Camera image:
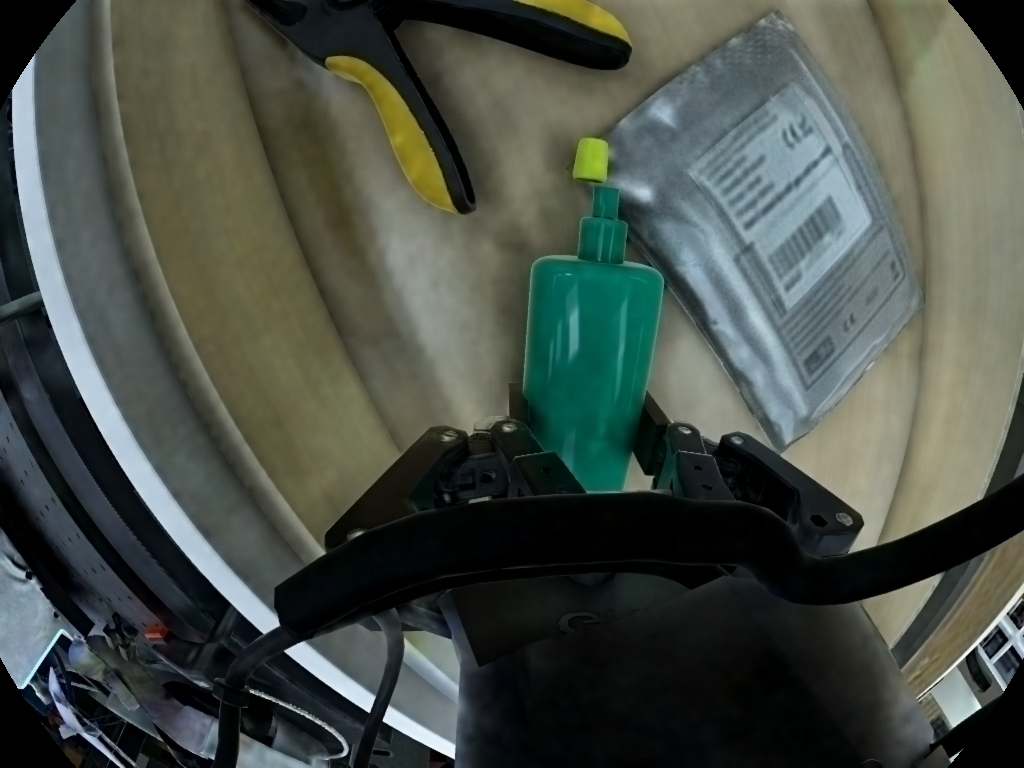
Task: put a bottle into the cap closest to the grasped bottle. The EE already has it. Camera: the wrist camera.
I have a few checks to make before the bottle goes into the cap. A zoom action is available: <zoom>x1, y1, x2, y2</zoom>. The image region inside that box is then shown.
<zoom>560, 170, 660, 270</zoom>
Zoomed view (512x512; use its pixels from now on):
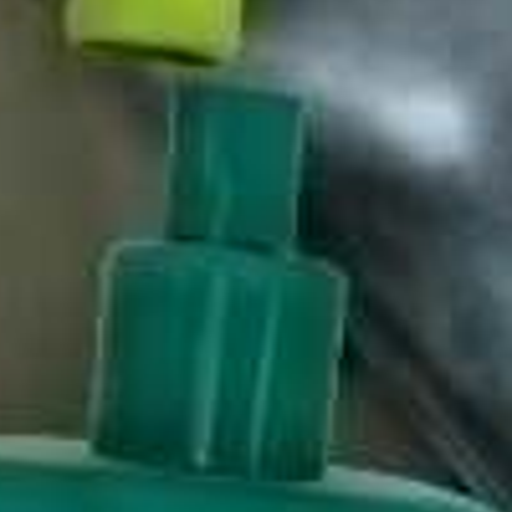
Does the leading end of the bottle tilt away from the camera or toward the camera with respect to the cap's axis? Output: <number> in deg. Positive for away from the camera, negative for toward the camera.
0
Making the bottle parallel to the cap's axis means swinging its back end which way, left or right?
left
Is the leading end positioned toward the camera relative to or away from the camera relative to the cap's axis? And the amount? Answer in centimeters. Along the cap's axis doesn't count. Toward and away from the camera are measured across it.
Unclear from this view: somewhere between 1.10 cm toward and 0.30 cm away. A closer look or another angle would help.
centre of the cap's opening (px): (149, 52)
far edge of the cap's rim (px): (149, 59)
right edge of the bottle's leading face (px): (304, 101)
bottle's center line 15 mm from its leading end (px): (221, 314)
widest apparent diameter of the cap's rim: 143 px
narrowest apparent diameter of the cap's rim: 15 px
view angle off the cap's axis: 84°
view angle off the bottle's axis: 85°
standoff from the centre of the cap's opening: 0.23 cm
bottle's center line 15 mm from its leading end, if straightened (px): (207, 312)
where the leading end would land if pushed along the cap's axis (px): (243, 60)
